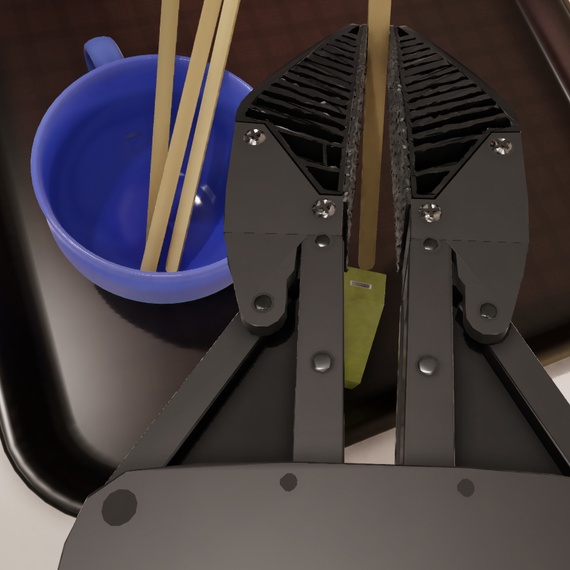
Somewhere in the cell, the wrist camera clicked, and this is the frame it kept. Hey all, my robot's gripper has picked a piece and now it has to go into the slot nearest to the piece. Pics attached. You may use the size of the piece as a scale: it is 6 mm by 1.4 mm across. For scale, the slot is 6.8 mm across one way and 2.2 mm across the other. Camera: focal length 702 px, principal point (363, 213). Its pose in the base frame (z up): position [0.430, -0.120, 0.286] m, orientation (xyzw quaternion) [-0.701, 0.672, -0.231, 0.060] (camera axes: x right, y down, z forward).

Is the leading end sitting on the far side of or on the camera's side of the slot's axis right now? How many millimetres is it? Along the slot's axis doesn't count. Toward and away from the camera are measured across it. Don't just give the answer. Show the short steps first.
Leading end at (366, 268), slot at (360, 284)
Gap along the axis ≈ 8.1 mm
Pushed straight in, it lands at (361, 285)
Its miss has a component of 0.5 px towards the camera
Scale that way ≈ 1.77 px/mm
Offset = 0.5 / 1.77 = 0.3 mm
Answer: camera's side, 0.3 mm
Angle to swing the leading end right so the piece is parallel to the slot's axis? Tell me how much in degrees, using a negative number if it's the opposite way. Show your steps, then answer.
Leading end at (366, 268)
50 mm back along its center line: (371, 159)
If it were straight, that would be at (398, 149)
The difference has a component of 23.2 px left
At about 3.18 px/mm, that's 23.2 / 3.18 = 7.3 mm
Its back end leans asin(7.3 / 50) = 8° that way, so its leading end points right
Answer: -8
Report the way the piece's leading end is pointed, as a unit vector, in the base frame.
[-0.39, -0.19, -0.90]
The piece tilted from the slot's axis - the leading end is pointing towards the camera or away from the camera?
away
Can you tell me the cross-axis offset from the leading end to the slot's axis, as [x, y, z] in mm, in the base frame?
[0.3, 0.3, -0.2]
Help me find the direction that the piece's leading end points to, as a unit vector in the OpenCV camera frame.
[-0.03, 0.73, 0.68]
